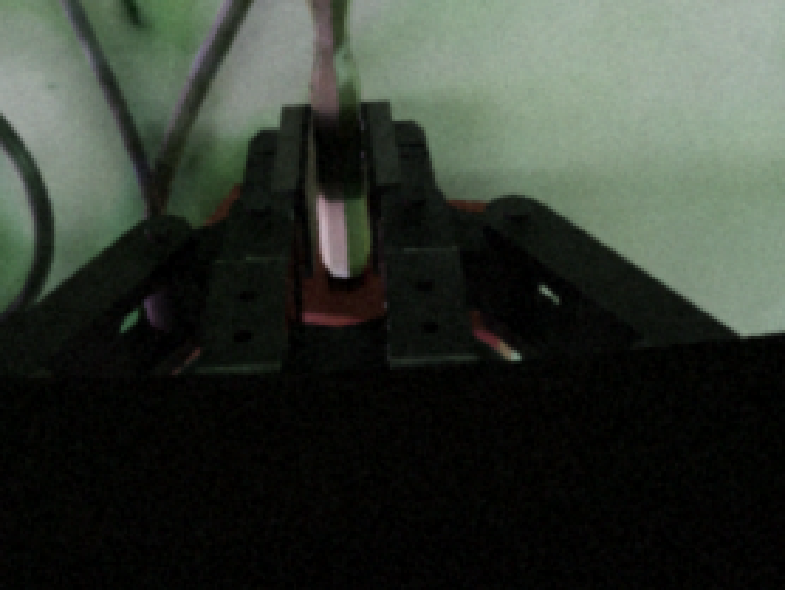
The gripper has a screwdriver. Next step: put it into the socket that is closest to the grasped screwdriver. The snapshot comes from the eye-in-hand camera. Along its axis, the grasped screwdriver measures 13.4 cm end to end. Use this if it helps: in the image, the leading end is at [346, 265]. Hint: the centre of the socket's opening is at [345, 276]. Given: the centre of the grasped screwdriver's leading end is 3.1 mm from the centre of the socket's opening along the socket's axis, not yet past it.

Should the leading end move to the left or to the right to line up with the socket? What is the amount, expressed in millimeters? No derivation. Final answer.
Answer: 0.4 mm left
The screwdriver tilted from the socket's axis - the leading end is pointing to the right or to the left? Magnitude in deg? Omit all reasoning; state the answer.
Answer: 0°
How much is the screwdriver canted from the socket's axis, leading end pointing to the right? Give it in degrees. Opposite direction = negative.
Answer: 0
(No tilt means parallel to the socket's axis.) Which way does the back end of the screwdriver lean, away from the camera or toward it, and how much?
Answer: Toward the camera, 2 degrees.
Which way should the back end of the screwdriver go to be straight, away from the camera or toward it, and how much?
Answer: Away from the camera, 2 degrees.
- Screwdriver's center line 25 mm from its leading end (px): [339, 177]
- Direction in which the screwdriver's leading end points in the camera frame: [0.08, 0.88, 0.48]
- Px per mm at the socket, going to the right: 4.0
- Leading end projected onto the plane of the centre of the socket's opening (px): [347, 275]
